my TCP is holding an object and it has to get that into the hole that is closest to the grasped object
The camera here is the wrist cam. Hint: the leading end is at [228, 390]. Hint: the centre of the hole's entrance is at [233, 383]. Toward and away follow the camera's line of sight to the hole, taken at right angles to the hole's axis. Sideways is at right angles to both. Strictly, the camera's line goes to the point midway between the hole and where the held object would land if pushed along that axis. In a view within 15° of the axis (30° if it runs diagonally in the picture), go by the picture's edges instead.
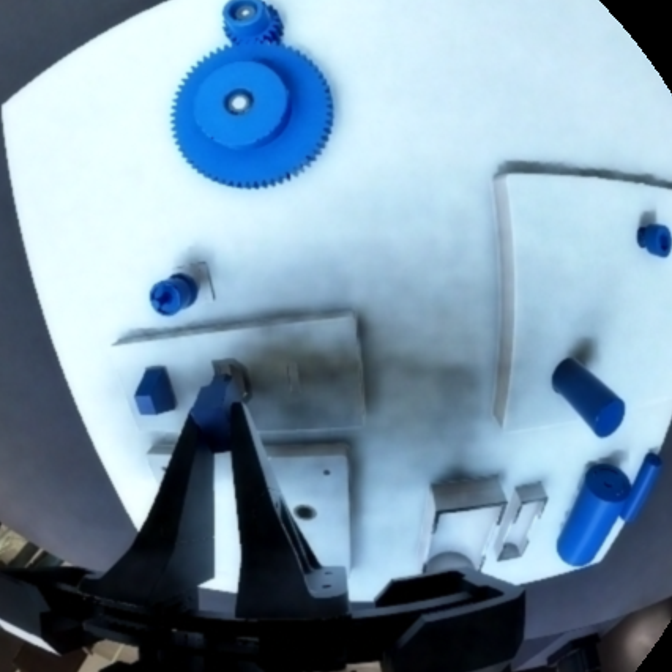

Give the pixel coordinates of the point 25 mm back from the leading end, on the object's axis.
[217, 428]
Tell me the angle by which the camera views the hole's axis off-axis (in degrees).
32.6°
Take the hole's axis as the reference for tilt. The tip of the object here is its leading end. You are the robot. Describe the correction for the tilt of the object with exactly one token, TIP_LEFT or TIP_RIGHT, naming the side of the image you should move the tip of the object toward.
TIP_RIGHT
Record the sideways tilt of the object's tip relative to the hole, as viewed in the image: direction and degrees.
Left, 9.9°
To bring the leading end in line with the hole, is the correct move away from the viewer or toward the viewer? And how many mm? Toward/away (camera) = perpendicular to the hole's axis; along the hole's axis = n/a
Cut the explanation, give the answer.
0 mm
